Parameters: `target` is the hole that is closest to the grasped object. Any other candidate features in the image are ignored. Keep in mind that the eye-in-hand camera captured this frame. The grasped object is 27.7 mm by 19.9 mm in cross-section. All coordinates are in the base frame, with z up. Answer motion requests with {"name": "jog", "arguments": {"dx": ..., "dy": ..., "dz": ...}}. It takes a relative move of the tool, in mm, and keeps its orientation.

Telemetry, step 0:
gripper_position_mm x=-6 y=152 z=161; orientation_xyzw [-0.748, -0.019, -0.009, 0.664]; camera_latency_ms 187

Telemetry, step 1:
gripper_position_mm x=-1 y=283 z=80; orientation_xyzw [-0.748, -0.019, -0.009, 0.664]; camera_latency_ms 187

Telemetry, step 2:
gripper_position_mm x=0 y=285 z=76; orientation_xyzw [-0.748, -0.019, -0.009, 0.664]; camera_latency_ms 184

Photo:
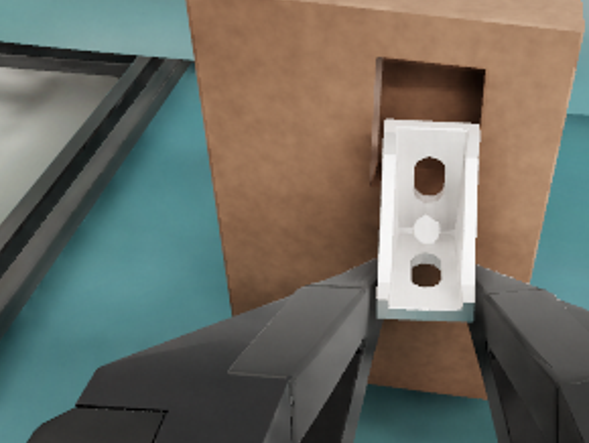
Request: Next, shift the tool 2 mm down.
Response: {"name": "jog", "arguments": {"dx": 0, "dy": 0, "dz": -2}}

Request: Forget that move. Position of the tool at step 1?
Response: x=-1 y=283 z=80

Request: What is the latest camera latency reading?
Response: 184 ms
